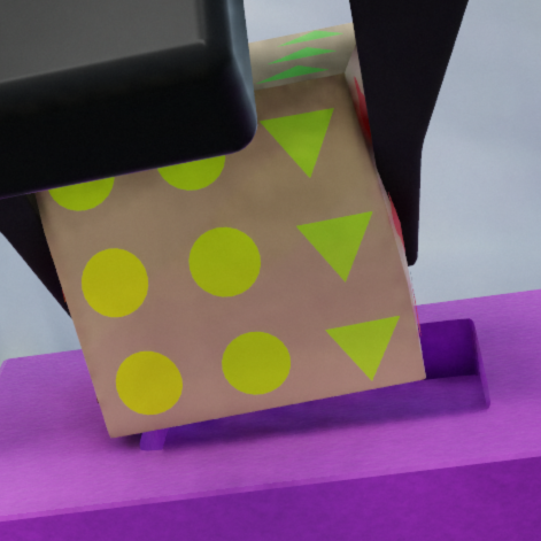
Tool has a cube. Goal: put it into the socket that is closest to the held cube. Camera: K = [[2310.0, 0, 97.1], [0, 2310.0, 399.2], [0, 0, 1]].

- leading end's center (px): [268, 365]
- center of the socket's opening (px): [314, 381]
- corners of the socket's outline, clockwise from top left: [161, 356], [472, 316], [493, 409], [136, 453]
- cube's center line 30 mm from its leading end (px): [235, 211]
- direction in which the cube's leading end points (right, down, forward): [0.22, 0.94, 0.27]
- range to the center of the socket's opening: 43.4 cm
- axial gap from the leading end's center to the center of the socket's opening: 4.1 mm
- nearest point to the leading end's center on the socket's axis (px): [311, 360]
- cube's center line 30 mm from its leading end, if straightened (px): [245, 209]
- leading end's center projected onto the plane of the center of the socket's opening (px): [271, 386]
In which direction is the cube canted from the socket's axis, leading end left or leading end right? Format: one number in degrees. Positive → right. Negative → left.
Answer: 3.5
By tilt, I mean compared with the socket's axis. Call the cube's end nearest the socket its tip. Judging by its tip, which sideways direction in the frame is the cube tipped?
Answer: Right
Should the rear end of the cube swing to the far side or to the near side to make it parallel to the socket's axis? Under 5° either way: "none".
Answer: none
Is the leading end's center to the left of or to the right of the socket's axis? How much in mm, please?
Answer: left, 8.2 mm
